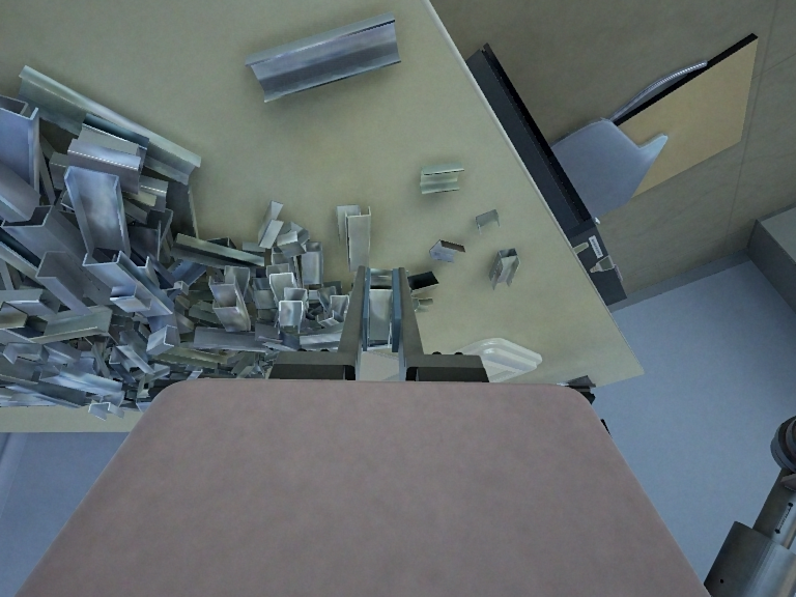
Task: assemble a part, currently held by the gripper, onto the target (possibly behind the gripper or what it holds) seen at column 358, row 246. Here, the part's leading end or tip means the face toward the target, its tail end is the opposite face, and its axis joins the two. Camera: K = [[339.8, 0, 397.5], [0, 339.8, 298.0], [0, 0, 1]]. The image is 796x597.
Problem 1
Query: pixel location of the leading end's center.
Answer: [380, 316]

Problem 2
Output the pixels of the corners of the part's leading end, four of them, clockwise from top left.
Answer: [368, 289], [393, 289], [388, 339], [368, 338]

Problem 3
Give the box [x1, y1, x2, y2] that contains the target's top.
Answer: [345, 215, 371, 272]

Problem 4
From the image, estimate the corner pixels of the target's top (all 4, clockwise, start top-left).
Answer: [345, 217], [371, 215], [369, 270], [348, 272]

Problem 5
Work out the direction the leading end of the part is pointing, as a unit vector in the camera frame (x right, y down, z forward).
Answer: [-0.01, -0.80, 0.60]

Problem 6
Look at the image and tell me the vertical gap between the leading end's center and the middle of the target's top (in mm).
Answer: 34.4 mm

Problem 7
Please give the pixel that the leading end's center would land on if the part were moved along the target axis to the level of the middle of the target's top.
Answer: [371, 267]

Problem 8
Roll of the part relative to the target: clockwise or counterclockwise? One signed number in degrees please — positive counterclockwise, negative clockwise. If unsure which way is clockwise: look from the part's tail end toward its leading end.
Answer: +0.7

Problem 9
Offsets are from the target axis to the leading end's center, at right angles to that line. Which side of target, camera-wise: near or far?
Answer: Far.

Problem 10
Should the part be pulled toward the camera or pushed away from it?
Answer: pulled

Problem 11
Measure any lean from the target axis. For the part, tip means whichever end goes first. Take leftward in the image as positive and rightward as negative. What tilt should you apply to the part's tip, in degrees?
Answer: 9.2°

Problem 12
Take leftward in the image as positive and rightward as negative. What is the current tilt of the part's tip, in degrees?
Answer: -9.2°

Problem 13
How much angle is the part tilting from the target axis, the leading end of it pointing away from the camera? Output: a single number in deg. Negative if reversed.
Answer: +8.0

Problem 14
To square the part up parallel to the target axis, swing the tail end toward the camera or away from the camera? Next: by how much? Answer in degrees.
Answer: away, 8.0 degrees
